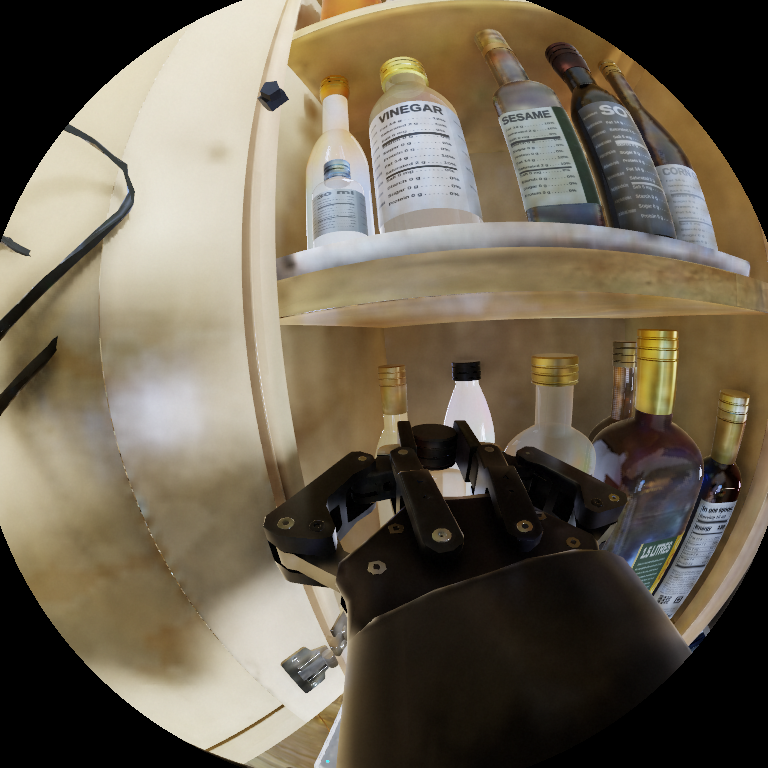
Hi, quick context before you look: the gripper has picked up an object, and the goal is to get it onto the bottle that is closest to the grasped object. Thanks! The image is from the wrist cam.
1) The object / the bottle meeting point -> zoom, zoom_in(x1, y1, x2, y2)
zoom_in(380, 400, 490, 510)
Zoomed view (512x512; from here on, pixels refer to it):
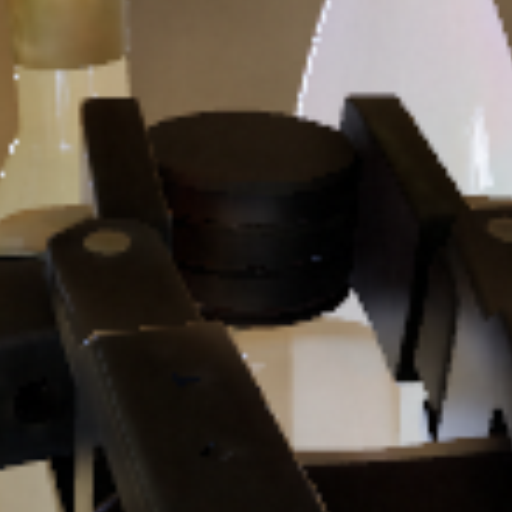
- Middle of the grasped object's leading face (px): (239, 278)
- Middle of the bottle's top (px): (309, 358)
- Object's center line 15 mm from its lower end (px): (246, 172)
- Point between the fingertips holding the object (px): (237, 166)
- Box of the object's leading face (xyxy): [126, 233, 351, 330]
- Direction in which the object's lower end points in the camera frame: [0.00, 0.98, 0.18]
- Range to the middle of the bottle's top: 18.0 cm
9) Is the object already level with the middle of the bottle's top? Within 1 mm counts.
No
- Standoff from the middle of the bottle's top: 1.23 cm
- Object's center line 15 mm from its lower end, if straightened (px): (235, 172)
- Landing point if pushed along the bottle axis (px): (242, 359)
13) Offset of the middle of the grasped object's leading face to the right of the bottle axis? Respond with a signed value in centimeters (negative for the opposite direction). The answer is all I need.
-0.90
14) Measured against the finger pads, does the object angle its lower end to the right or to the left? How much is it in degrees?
Right, 0.1°
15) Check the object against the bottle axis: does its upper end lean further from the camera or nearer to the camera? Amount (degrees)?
Nearer, 0.2°
